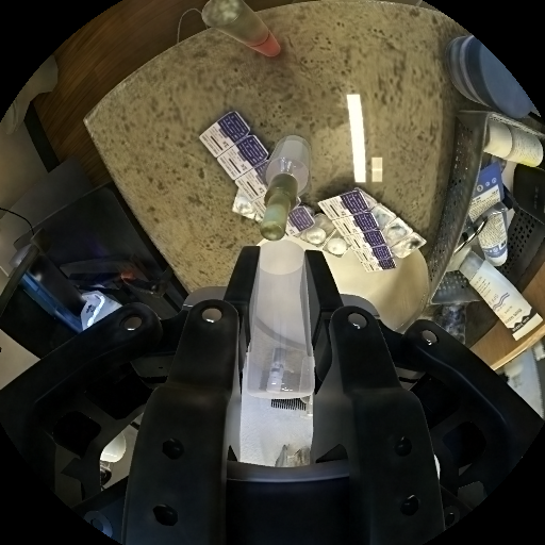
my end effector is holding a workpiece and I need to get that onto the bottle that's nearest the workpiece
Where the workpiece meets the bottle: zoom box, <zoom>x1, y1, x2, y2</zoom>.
<zoom>170, 180, 370, 380</zoom>
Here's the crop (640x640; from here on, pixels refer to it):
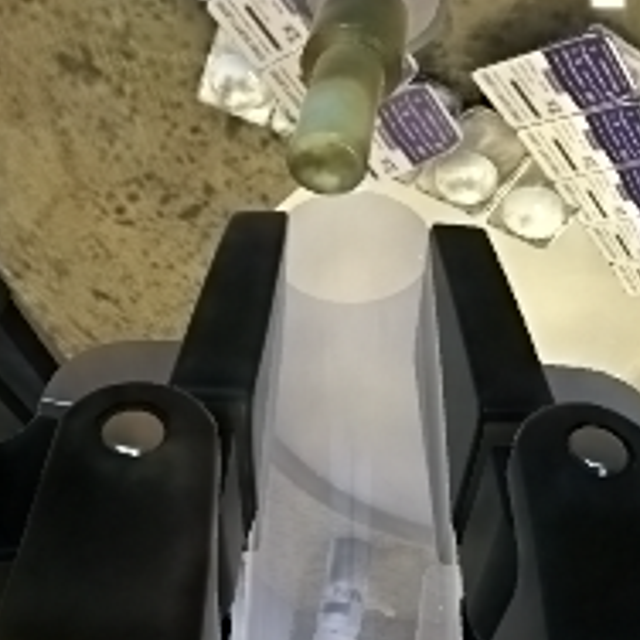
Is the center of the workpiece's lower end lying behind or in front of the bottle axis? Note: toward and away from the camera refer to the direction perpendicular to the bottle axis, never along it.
Behind
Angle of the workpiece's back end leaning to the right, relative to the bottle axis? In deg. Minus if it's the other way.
+8
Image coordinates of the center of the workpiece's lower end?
[351, 250]
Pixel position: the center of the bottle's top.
[325, 168]
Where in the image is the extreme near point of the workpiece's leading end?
[367, 189]
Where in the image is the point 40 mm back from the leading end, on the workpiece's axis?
[351, 546]
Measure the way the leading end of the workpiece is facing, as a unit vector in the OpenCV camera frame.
[0.02, -0.76, 0.65]
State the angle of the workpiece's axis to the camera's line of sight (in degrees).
45°
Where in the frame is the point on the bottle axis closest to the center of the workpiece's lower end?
[307, 234]
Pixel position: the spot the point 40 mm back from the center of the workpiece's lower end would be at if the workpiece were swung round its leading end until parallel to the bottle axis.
[292, 541]
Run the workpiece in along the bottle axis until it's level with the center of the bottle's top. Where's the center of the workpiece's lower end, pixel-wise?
[364, 183]
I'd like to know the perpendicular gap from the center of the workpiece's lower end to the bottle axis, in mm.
6 mm
